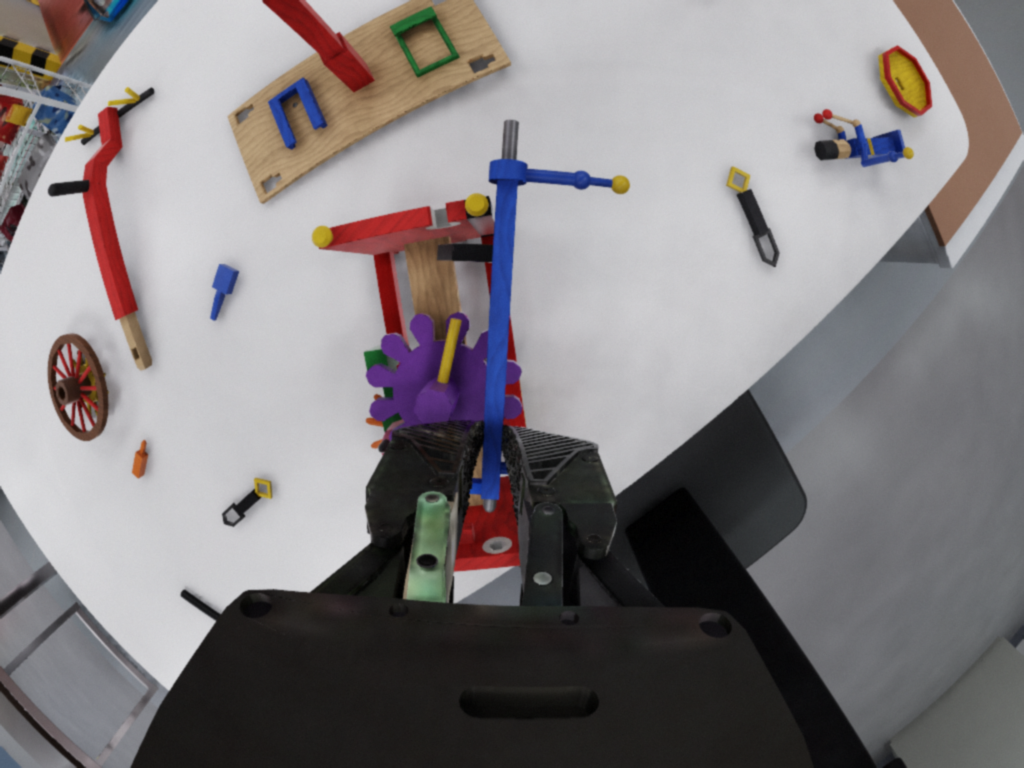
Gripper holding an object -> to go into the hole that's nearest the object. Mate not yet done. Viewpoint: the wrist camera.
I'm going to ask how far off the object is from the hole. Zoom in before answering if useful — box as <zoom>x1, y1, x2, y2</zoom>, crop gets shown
<zoom>400, 430, 560, 590</zoom>
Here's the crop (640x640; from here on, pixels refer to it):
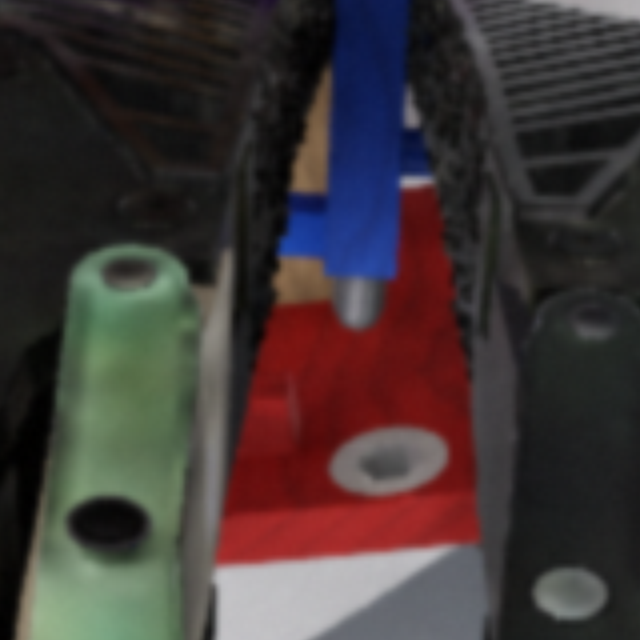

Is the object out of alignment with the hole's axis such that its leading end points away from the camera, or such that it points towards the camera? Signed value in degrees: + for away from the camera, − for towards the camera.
2.0

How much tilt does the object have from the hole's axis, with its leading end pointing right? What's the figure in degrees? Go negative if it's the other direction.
-11.3

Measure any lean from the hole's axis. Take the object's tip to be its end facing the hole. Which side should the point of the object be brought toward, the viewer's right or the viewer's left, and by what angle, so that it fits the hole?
The viewer's right, 11.3°

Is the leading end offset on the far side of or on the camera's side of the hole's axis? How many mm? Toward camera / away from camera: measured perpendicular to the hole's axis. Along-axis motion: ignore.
8.6 mm to the camera's side

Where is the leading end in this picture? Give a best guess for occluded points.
(357, 322)

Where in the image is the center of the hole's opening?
(389, 461)

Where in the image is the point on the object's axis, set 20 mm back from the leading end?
(365, 166)

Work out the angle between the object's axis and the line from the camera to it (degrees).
59.2

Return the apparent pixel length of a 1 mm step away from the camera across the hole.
4.4

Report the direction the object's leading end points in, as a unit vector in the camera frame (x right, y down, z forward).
[-0.06, 0.97, 0.25]

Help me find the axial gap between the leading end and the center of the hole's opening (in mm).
25.7

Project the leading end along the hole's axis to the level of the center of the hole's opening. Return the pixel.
(392, 501)

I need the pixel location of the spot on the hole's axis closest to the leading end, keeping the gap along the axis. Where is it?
(356, 286)
